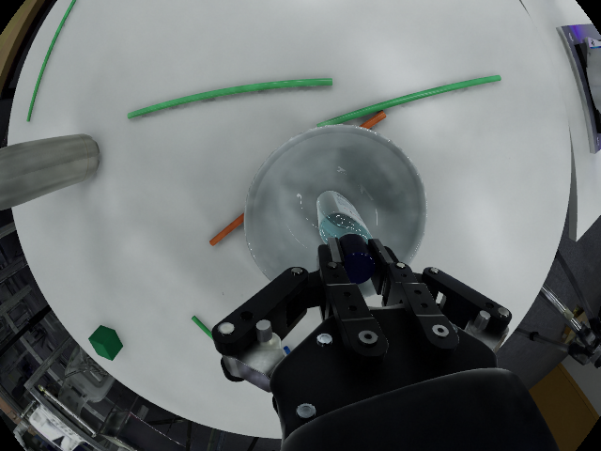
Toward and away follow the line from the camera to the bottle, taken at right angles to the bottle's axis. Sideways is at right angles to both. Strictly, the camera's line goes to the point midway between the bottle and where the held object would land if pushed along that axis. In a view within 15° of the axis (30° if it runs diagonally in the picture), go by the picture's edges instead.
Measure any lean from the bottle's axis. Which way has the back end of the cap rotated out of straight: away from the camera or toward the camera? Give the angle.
Away from the camera, 5°

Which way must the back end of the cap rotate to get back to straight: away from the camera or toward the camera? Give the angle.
Toward the camera, 5°
